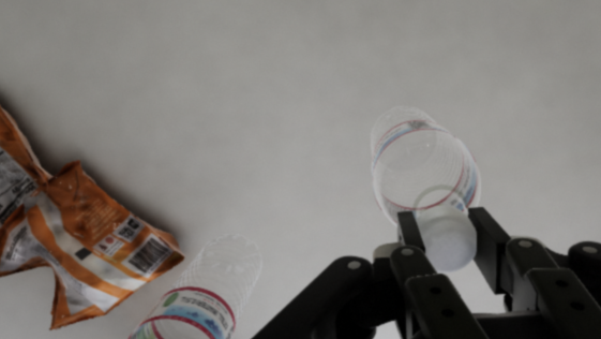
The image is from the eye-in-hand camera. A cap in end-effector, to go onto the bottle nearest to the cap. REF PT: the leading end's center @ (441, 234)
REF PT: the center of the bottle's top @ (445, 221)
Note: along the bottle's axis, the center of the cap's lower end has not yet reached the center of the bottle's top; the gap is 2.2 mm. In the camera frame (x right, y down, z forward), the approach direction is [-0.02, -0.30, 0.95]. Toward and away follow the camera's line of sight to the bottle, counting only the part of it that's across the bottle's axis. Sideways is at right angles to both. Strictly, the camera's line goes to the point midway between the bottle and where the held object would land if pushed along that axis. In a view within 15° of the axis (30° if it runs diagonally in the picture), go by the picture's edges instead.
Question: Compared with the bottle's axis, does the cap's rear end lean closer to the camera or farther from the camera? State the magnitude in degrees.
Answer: closer, 2.4 degrees

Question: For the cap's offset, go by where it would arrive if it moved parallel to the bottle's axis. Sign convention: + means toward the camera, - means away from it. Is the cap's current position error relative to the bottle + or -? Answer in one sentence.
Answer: The error is -.

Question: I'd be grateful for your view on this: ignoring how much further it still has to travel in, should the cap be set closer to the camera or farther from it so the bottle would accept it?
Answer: closer

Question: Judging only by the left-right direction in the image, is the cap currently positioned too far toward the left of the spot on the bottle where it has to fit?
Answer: Yes

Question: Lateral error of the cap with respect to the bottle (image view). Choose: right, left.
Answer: Left

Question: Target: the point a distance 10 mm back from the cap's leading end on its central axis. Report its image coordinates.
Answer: (446, 244)

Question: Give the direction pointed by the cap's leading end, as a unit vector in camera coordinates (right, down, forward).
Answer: [-0.01, -0.26, 0.97]

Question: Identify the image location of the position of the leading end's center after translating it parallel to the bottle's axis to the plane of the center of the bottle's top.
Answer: (440, 232)
